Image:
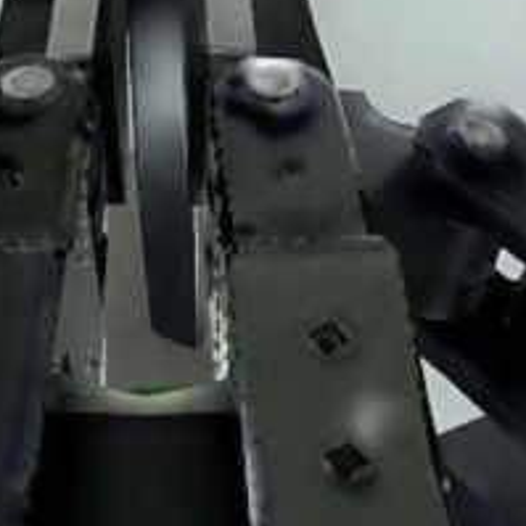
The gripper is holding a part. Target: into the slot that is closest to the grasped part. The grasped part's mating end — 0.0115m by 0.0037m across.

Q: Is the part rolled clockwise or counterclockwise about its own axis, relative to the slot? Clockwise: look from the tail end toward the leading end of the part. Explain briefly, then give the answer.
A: Across its leading end, its midline runs from (154, 326) to (202, 346)
Matched to the slot, that would run from (150, 337) to (204, 335)
So it's rolled about 29° clockwise
Answer: clockwise
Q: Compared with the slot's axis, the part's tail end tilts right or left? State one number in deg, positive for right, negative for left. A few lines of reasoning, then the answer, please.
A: Leading end at (177, 336)
50 mm back along its center line: (172, 155)
If it were straight, that would be at (177, 173)
The difference has a component of 4.7 px left
At about 6.19 px/mm, that's 4.7 / 6.19 = 0.8 mm
Its tail end leans asin(0.8 / 50) = 1° that way, so its leading end points right
Answer: -1
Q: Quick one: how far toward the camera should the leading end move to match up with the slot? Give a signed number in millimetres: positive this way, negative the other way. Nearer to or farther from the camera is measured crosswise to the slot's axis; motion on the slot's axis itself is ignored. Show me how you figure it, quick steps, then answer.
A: Leading end at (177, 336), slot at (161, 398)
Gap along the axis ≈ 27.8 mm
Pushed straight in, it lands at (177, 398)
Its miss has a component of 0.8 px toward the camera
Scale that way ≈ 3.83 px/mm
Offset = 0.8 / 3.83 = 0.2 mm
Answer: -0.2
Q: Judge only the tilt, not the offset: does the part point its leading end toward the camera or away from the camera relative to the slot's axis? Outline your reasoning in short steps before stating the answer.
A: If it were straight, the part would be seen about 31° from end-on
It's seen about 36° from end-on
Its tail end leans 36 - 31 = 5° away from the camera, so its leading end points toward the camera
Answer: toward
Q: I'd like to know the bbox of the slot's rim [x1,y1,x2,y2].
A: [133, 388, 189, 408]
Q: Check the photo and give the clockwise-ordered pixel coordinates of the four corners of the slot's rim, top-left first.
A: (133, 389), (188, 388), (189, 407), (133, 408)
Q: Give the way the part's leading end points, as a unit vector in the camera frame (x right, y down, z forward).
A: [0.04, 0.69, 0.72]
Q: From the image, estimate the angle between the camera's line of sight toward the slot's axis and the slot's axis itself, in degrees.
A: 27
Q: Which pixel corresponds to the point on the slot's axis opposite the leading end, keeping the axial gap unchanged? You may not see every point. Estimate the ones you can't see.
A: (159, 336)
